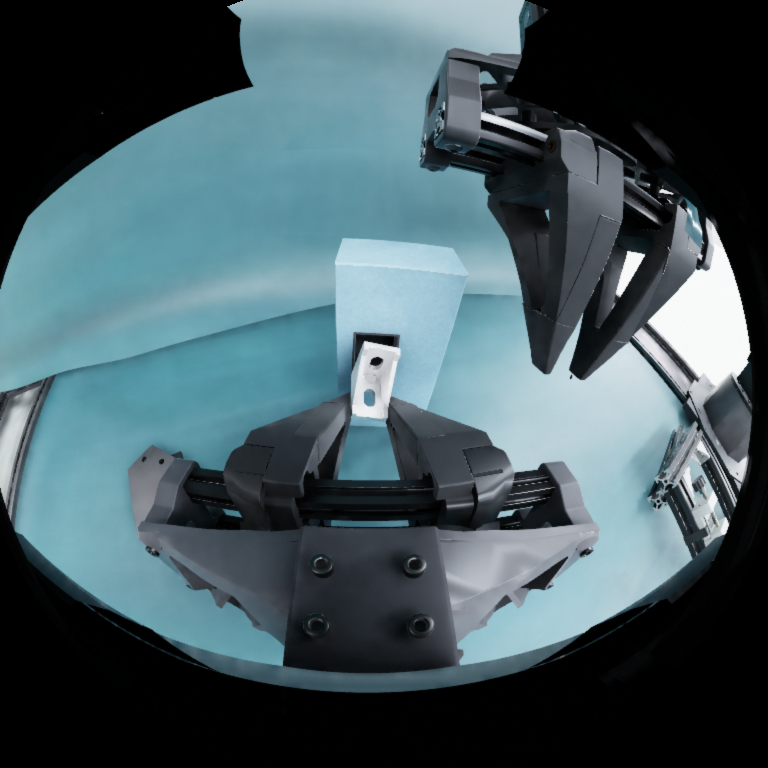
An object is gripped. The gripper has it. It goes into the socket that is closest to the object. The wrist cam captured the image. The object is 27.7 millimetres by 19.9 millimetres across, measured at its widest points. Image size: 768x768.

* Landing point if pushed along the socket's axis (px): (375, 353)
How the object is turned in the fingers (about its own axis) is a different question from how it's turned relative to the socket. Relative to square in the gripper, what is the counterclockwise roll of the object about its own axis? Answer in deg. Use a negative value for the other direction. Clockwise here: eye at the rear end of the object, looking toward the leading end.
-13.9
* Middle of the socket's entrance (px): (374, 357)
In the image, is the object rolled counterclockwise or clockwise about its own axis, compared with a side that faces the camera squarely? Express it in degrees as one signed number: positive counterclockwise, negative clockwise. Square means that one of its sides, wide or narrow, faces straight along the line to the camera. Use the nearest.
-15.1
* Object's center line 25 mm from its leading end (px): (374, 402)
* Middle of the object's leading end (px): (374, 361)
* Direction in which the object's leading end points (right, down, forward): [-0.02, -0.83, 0.56]
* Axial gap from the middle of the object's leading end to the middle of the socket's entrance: 5.9 mm
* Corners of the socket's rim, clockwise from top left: (354, 334), (399, 336), (392, 377), (353, 375)
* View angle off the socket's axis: 42.9 degrees
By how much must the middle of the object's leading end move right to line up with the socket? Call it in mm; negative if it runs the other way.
-0.2
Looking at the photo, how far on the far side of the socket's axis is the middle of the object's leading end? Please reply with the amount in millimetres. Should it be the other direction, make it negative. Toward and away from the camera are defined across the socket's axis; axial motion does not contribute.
-2.6
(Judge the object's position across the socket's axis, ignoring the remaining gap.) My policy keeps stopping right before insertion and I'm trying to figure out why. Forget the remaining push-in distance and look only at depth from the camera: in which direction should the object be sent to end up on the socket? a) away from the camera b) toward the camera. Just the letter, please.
a
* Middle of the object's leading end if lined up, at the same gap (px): (374, 365)
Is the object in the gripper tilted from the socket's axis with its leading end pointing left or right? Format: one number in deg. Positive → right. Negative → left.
-0.2
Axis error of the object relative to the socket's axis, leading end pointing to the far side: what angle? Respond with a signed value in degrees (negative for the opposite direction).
-7.6
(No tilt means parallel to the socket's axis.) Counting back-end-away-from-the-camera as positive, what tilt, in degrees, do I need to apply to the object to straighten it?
-7.6 degrees
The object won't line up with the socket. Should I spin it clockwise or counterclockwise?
Spin it 11.5° counterclockwise.
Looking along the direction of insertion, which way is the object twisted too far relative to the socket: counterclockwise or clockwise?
clockwise
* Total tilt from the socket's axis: 7.6 degrees
